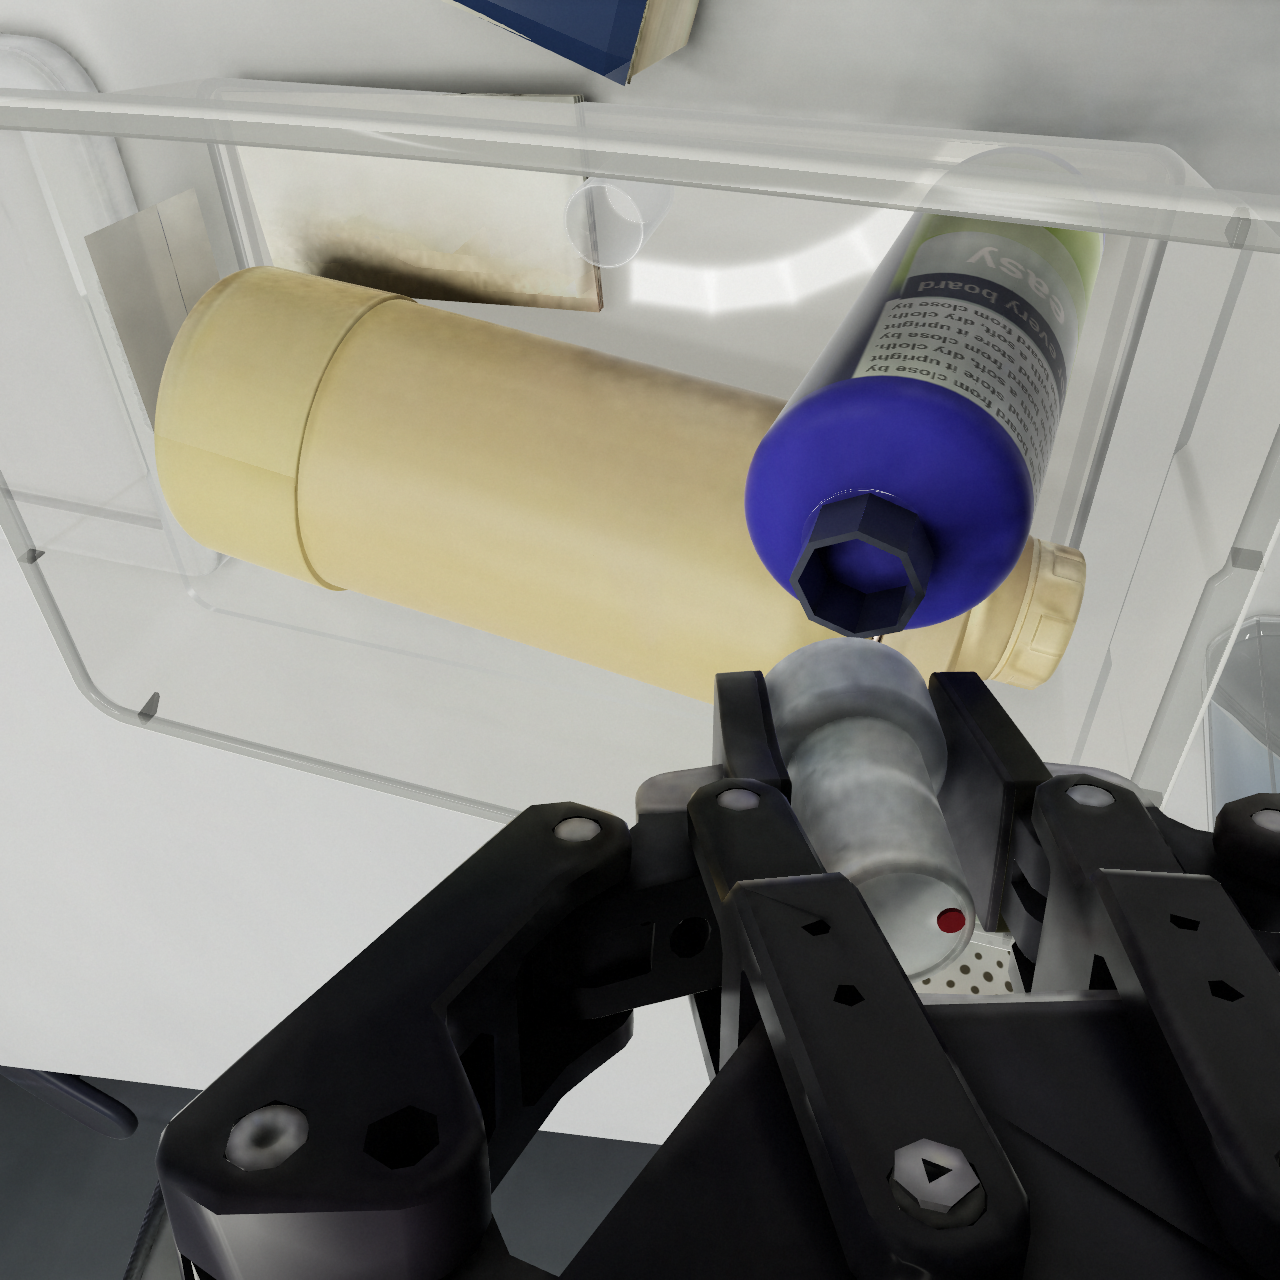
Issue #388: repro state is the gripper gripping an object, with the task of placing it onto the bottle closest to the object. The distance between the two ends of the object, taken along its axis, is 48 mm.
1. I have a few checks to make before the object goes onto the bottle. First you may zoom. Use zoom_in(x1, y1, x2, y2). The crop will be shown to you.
zoom_in(530, 400, 1180, 1050)
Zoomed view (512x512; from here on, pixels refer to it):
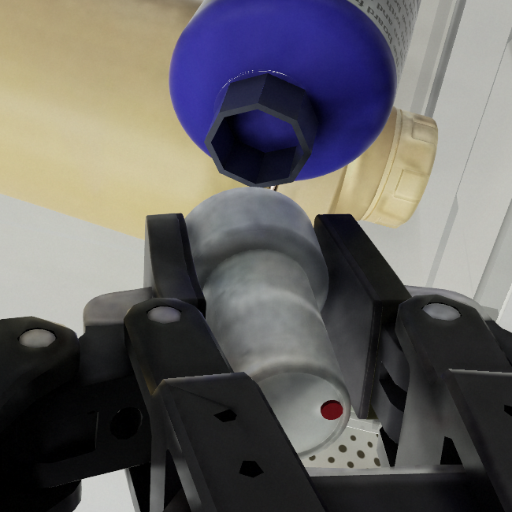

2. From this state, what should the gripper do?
Tilt the object's tail end 17.3° left and 16.6° to the far side, pivoting on its leading end. Move the object 3.2 mm left and 4.7 mm to the near side. Then slide it straight on.
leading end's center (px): (243, 249)
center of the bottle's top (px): (256, 147)
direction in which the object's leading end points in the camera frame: [-0.02, -0.45, 0.89]
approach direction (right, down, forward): [0.32, -0.62, 0.72]
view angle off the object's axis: 32.3°
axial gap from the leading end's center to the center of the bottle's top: 26.4 mm
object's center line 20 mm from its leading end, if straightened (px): (222, 324)
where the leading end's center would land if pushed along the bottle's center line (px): (266, 168)
